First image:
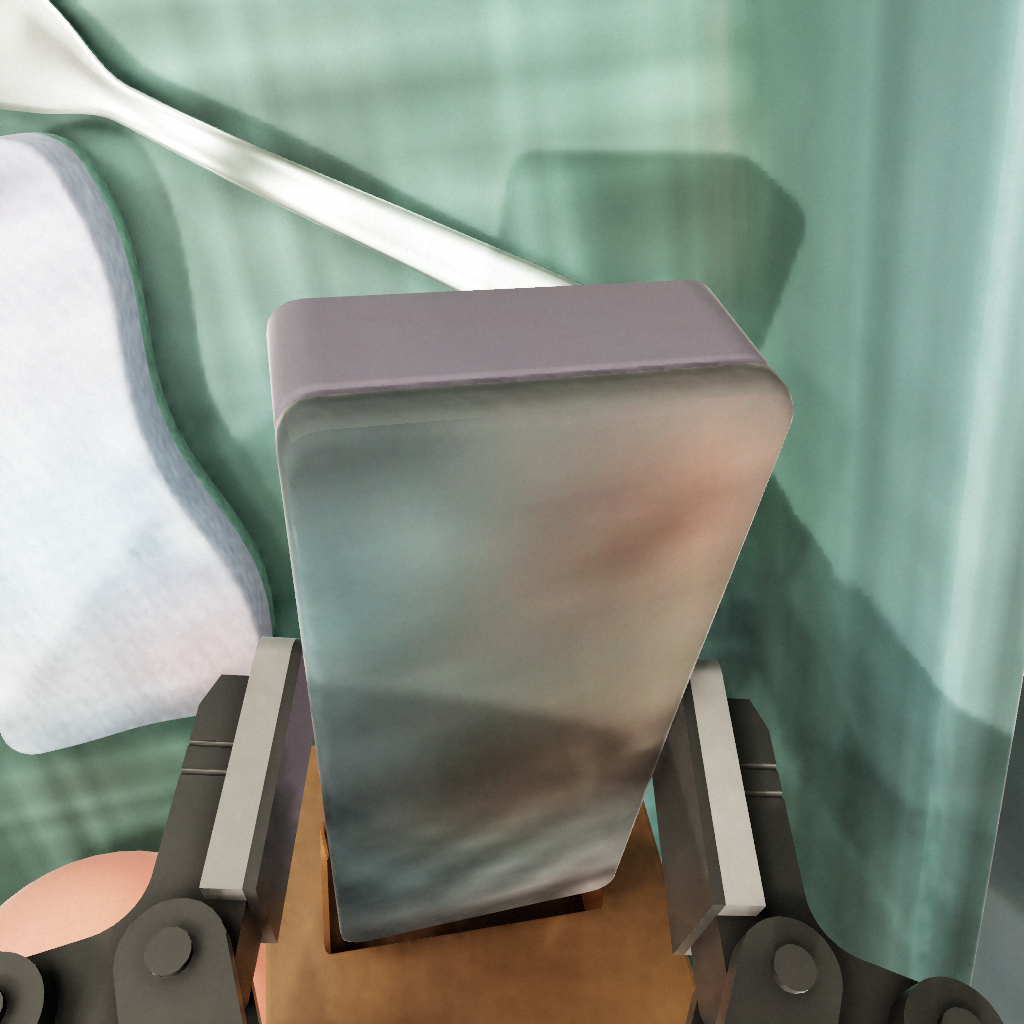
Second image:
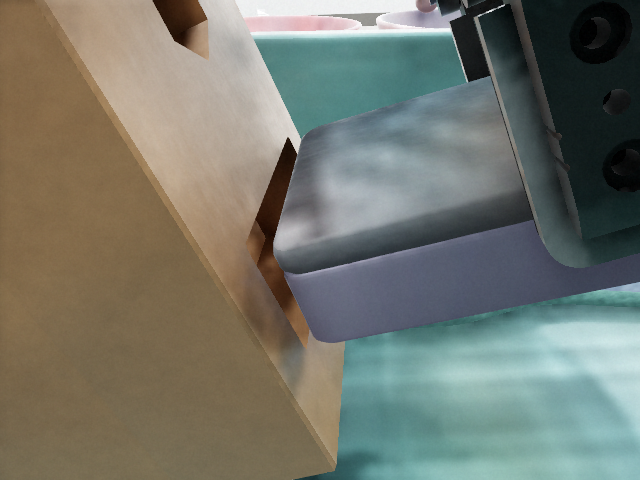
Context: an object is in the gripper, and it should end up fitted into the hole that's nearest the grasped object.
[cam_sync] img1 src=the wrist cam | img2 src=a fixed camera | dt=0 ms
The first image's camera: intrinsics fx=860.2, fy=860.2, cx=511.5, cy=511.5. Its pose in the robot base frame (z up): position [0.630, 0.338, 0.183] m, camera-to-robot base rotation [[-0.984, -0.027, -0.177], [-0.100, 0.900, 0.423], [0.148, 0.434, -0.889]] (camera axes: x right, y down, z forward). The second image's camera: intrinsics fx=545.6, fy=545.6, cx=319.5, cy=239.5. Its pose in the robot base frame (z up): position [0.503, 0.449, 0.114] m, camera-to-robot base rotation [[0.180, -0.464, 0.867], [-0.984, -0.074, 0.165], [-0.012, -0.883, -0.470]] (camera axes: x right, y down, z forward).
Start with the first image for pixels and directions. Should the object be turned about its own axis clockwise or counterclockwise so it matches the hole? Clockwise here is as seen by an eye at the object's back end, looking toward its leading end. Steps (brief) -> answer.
Across its leading end, its midline runs from x=340, y=886 to x=589, y=835
Matched to the hole, that would run from x=340, y=878 to x=591, y=841
So it's rolled about 3° counterclockwise
Final answer: Clockwise
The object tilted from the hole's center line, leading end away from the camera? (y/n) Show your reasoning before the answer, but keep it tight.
Leading end at x=469, y=859
50 mm back along its center line: x=485, y=719
If it were straight, that would be at x=484, y=743
The difference has a component of 25.2 px away from the camera
At about 5.89 px/mm, that's 25.2 / 5.89 = 4.3 mm
Its back end leans asin(4.3 / 50) = 5° that way, so its leading end points toward the camera
Final answer: No
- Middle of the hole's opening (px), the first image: x=459, y=864
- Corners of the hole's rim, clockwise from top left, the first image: x=319, y=822, x=576, y=785, x=605, y=907, x=324, y=955
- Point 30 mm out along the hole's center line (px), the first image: x=466, y=803
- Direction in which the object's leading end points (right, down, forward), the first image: [-0.09, 0.72, 0.69]
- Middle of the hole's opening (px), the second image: x=295, y=227
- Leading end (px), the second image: x=305, y=225
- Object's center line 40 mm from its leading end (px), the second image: x=492, y=178
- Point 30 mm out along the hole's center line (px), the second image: x=425, y=181
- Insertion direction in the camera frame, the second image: [-0.91, 0.31, 0.28]
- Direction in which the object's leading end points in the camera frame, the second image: [-0.94, 0.23, 0.25]
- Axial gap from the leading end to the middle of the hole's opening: 2.8 mm
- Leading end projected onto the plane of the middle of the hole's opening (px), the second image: x=294, y=229
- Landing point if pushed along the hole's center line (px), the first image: x=468, y=864
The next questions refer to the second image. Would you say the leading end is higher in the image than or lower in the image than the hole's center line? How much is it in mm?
Lower, 0.4 mm
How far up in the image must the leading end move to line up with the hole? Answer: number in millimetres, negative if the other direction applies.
+0.4
